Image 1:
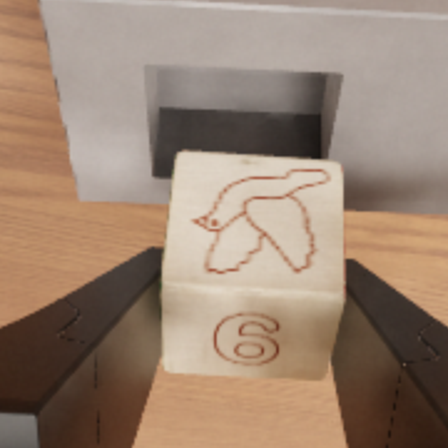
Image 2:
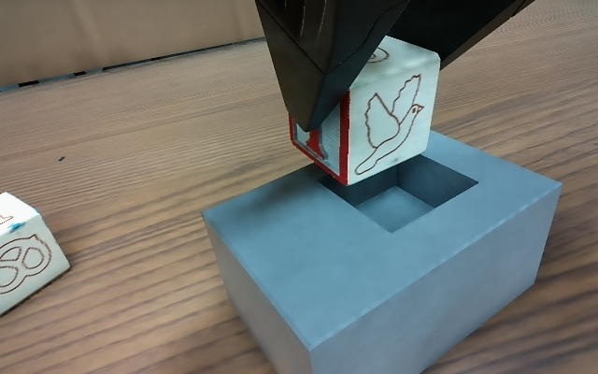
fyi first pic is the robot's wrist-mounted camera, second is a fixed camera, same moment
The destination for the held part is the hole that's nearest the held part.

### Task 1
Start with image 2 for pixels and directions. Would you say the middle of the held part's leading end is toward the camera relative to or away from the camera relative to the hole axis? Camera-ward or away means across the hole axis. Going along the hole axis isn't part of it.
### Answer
away

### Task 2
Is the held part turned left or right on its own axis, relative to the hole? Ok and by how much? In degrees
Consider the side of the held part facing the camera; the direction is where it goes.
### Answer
0°

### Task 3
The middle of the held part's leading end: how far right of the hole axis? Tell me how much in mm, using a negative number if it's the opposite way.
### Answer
-11.2

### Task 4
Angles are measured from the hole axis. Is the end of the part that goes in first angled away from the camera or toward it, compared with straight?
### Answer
away

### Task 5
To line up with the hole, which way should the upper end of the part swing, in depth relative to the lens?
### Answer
Away from the lens
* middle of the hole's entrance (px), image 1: (240, 129)
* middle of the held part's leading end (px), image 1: (255, 203)
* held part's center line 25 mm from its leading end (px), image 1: (249, 315)
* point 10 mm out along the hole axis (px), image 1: (239, 174)
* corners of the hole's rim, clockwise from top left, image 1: (142, 64), (343, 73), (322, 184), (152, 177)
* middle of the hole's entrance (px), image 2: (394, 181)
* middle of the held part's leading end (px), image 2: (356, 148)
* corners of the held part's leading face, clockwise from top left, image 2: (289, 143), (363, 116), (426, 152), (347, 189)
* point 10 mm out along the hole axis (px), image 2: (394, 152)
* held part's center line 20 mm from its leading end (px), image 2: (358, 87)
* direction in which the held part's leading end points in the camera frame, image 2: [0.05, 0.80, 0.60]
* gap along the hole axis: 7.4 mm
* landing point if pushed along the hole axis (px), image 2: (357, 168)
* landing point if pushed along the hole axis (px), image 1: (255, 171)

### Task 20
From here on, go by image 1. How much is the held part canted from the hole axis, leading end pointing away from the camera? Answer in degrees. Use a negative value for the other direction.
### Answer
5

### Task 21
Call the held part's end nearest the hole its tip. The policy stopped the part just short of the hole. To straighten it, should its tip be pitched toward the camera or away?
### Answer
Its tip should be pitched toward the camera.
